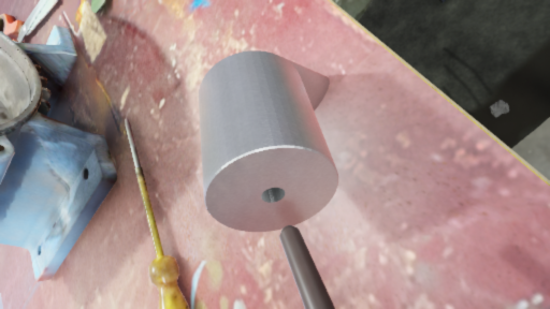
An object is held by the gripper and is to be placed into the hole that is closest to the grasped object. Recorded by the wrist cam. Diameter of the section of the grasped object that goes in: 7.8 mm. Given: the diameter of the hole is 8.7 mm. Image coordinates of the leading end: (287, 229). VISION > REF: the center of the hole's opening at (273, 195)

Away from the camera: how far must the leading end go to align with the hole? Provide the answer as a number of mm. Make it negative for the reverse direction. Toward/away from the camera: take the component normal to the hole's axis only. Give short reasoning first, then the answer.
Leading end at (287, 229), hole at (273, 195)
Gap along the axis ≈ 17.8 mm
Pushed straight in, it lands at (277, 186)
Its miss has a component of 8.0 px closer to the camera
Scale that way ≈ 1.69 px/mm
Offset = 8.0 / 1.69 = 4.7 mm
So: 4.7

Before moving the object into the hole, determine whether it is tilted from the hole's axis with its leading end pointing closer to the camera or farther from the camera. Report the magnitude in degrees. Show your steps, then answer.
Leading end at (287, 229)
20 mm back along its center line: (310, 285)
If it were straight, that would be at (301, 289)
The difference has a component of 1.1 px closer to the camera
At about 1.42 px/mm, that's 1.1 / 1.42 = 0.8 mm
Its rear end leans asin(0.8 / 20) = 2° that way, so its leading end points farther from the camera
So: Farther, 2°

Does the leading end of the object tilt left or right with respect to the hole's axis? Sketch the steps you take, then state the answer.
Leading end at (287, 229)
20 mm back along its center line: (310, 285)
If it were straight, that would be at (301, 289)
The difference has a component of 9.3 px right
At about 3.55 px/mm, that's 9.3 / 3.55 = 2.6 mm
Its rear end leans asin(2.6 / 20) = 7° that way, so its leading end points left
So: Left
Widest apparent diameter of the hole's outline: 24 px
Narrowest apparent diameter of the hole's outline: 14 px
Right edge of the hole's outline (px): (285, 192)
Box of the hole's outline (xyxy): [261, 187, 285, 202]
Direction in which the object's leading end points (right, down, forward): [-0.30, -0.65, 0.69]
